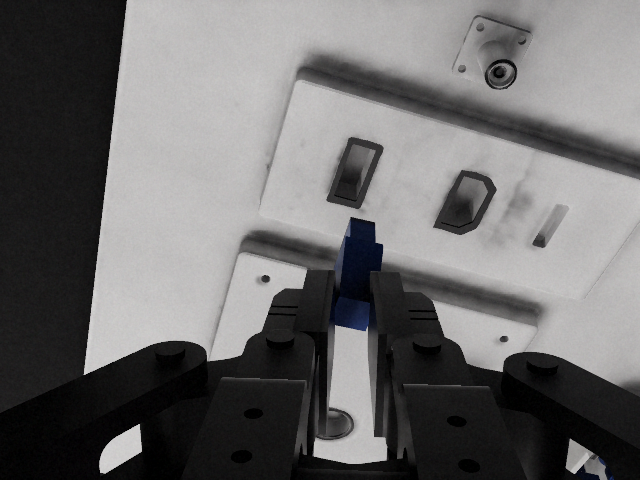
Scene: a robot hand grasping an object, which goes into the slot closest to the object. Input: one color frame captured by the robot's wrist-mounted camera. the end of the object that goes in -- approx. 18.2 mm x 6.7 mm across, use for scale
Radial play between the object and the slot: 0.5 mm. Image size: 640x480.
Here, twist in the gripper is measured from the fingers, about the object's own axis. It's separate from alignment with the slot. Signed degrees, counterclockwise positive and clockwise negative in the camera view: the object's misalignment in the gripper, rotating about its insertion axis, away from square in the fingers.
-14°

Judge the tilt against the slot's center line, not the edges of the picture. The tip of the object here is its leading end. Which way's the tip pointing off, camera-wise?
Toward the camera.

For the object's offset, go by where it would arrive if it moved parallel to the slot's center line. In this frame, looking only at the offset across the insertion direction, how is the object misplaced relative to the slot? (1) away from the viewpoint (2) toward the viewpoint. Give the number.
1

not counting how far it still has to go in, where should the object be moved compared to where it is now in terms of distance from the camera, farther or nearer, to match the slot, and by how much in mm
nearer, 3 mm

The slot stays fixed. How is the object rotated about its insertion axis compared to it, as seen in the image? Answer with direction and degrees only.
counterclockwise 3 degrees

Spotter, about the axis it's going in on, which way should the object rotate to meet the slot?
Clockwise
